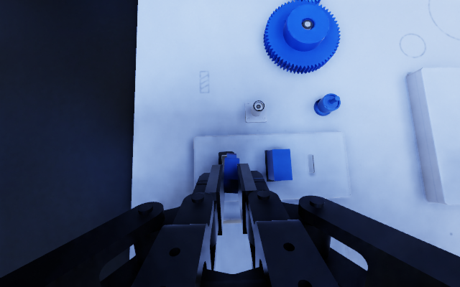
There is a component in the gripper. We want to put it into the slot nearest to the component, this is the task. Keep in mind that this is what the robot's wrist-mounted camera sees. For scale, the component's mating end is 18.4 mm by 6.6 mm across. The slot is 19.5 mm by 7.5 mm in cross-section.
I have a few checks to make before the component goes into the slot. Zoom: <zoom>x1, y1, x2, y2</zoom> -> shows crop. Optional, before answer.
<zoom>180, 130, 280, 230</zoom>
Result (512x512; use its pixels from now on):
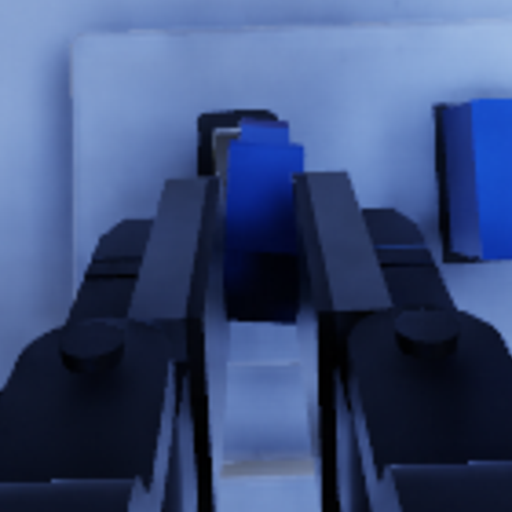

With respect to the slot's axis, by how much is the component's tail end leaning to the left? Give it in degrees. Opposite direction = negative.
0

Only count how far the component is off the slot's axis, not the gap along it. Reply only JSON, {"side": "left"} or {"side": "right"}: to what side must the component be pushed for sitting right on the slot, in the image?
{"side": "left"}

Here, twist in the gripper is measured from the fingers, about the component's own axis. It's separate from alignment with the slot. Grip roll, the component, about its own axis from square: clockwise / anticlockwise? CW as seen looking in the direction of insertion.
Clockwise

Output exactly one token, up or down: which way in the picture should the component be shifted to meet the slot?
down

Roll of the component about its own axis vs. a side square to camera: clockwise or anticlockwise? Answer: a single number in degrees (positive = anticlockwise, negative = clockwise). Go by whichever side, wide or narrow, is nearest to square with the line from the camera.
-5

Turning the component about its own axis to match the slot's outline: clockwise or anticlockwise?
Anticlockwise

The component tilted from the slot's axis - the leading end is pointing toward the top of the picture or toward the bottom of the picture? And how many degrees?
29° up
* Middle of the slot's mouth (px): (239, 192)
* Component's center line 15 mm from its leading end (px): (260, 236)
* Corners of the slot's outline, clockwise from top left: (212, 128), (262, 126), (267, 258), (216, 260)
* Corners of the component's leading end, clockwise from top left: (241, 118), (289, 121), (278, 236), (233, 233)
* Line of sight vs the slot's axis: 1°
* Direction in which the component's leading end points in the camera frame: [0.00, -0.38, 0.93]

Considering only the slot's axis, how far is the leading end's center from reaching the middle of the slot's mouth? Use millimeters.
Unclear when looking along the axis: probably 0 to 10 mm. A look from the side would help.
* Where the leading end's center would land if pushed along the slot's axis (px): (259, 179)
